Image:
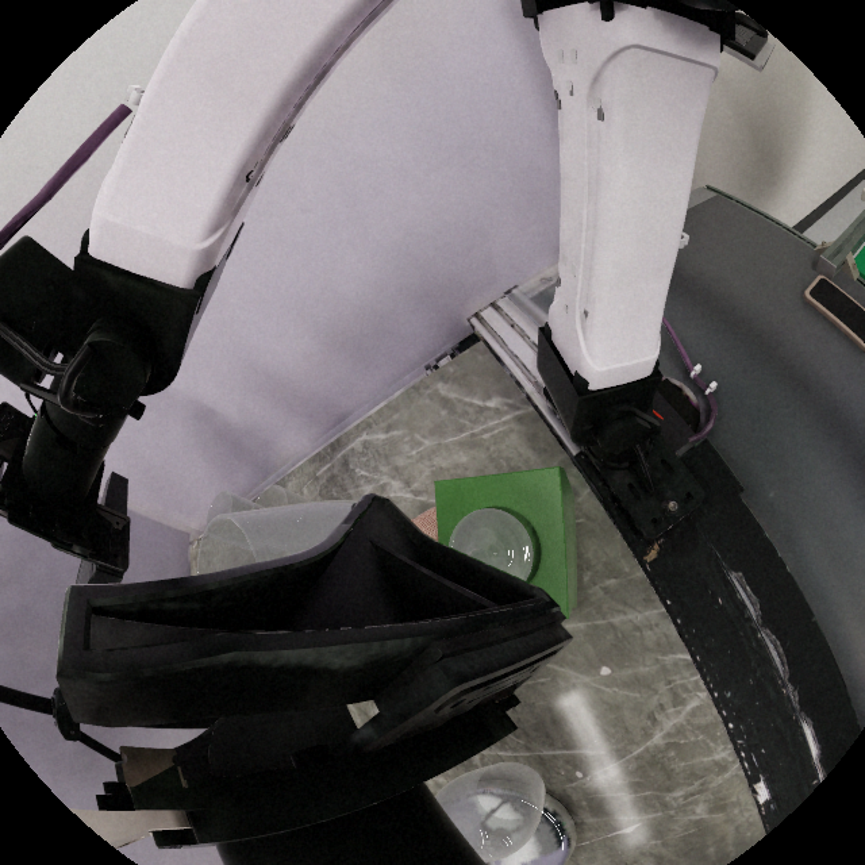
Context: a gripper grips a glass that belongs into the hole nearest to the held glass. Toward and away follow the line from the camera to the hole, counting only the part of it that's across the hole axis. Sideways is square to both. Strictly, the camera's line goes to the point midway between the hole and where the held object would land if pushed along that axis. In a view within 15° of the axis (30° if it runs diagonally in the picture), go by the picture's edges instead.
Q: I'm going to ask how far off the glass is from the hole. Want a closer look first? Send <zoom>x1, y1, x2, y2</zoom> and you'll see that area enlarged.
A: <zoom>400, 470, 580, 650</zoom>
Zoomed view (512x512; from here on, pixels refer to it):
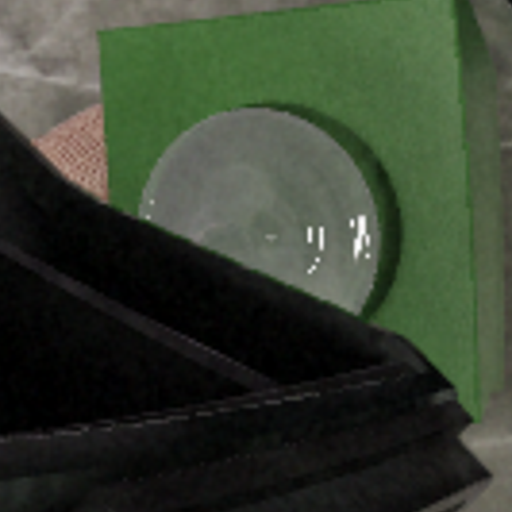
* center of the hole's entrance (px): (271, 233)
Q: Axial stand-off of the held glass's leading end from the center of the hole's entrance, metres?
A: Can't tell exactly at this size: about 0.003 to 0.032 m. A closer look would help.
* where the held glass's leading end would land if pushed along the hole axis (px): (269, 231)
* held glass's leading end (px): (256, 238)
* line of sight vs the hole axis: 20 degrees
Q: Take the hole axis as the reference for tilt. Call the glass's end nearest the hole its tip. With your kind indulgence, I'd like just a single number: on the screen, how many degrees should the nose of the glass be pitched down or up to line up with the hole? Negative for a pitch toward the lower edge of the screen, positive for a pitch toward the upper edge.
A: +5°
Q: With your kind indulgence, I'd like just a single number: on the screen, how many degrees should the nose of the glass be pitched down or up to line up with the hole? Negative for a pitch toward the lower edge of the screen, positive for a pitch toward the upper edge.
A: +5°
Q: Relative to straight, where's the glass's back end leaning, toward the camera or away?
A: It's leaning away from the camera.
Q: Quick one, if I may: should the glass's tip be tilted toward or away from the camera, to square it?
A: Away
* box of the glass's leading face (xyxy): [144, 109, 380, 364]
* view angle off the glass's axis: 26 degrees
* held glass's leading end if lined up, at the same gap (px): (257, 240)
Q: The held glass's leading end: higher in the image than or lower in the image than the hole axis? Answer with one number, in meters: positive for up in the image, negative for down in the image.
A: +0.001
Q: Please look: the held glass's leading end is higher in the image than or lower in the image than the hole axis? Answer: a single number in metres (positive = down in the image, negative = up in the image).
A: -0.001
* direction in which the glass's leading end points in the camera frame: [0.56, 0.17, 0.81]
